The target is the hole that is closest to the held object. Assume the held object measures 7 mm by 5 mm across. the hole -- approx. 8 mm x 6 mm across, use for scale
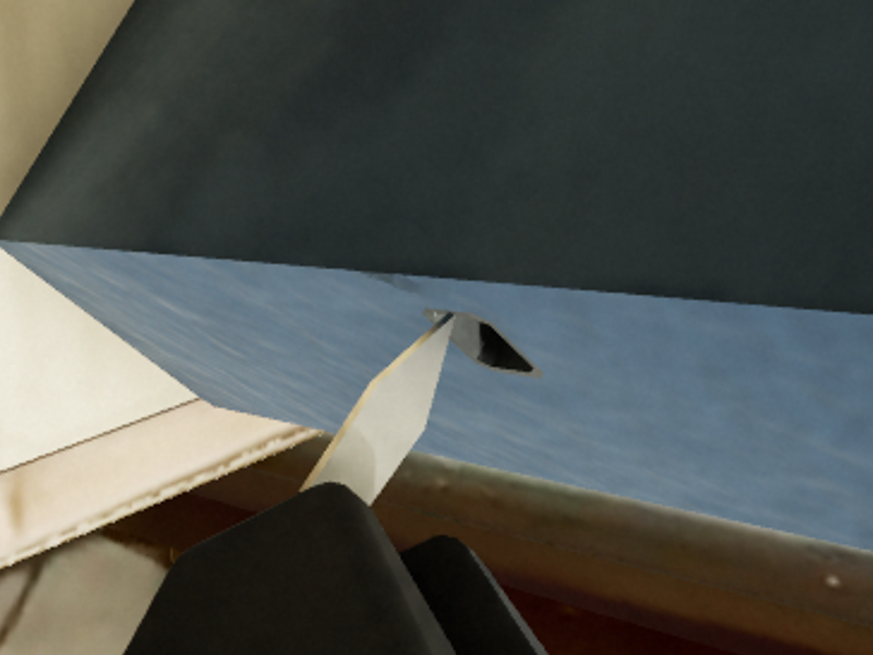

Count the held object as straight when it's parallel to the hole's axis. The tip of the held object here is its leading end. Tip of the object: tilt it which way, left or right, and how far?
6° to the left
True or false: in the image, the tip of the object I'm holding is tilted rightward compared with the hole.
True
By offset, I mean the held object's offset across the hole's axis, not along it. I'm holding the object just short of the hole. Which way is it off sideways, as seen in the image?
Left.
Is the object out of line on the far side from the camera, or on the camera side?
On the camera side, 5.7 mm.
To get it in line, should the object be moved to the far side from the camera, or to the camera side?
To the far side from the camera, 5.7 mm.
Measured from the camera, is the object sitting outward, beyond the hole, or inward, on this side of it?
Inward
